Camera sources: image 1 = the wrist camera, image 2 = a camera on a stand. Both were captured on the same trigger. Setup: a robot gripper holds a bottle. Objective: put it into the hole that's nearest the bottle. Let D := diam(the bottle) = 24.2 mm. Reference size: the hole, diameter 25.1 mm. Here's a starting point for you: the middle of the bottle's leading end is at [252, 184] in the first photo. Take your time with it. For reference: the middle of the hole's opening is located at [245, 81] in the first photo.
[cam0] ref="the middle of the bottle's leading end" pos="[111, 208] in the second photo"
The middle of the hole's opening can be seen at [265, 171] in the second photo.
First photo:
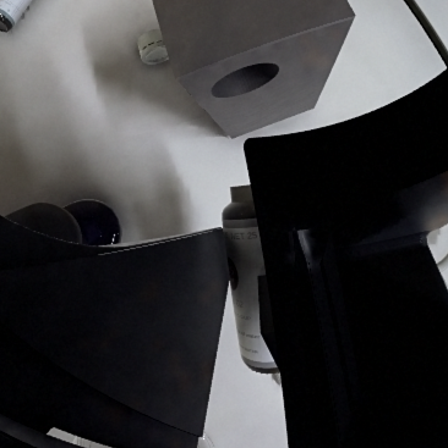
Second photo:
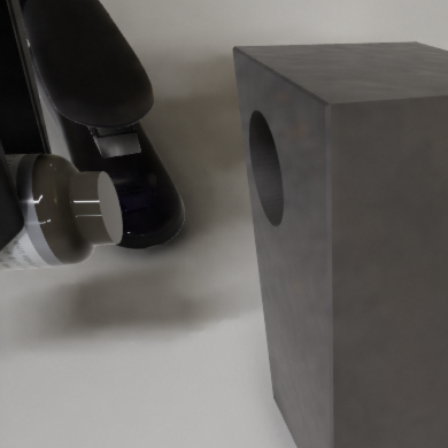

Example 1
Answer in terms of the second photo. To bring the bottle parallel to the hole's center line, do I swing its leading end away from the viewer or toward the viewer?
Away

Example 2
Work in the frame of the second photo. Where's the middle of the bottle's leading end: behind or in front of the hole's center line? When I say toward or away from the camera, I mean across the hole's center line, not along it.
Behind

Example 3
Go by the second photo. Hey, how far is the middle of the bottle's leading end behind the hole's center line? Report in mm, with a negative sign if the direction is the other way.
12.6

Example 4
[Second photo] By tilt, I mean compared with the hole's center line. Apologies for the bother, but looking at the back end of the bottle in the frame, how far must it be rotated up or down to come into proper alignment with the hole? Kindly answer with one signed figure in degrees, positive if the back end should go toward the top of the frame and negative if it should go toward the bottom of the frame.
-4.3°

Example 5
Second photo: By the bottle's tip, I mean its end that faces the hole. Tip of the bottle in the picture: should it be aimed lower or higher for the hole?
higher
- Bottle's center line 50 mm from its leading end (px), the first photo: [267, 316]
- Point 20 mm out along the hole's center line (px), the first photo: [265, 134]
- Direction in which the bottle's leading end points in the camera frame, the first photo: [-0.11, -0.99, 0.11]
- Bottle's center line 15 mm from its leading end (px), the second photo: [38, 212]
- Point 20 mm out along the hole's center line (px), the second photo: [174, 182]
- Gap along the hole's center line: 33.7 mm
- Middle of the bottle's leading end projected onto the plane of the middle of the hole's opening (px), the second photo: [256, 188]
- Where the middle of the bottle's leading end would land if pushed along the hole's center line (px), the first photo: [220, 98]

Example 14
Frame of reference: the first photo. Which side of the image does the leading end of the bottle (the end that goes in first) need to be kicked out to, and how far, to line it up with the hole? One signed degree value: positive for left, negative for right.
13.7°

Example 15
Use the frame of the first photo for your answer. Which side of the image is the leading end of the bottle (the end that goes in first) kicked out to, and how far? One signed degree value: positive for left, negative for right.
-13.7°

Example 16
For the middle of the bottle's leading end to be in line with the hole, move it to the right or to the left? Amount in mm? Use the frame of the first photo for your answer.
Right, 10.3 mm

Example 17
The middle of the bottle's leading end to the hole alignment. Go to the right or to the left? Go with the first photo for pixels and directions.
Right
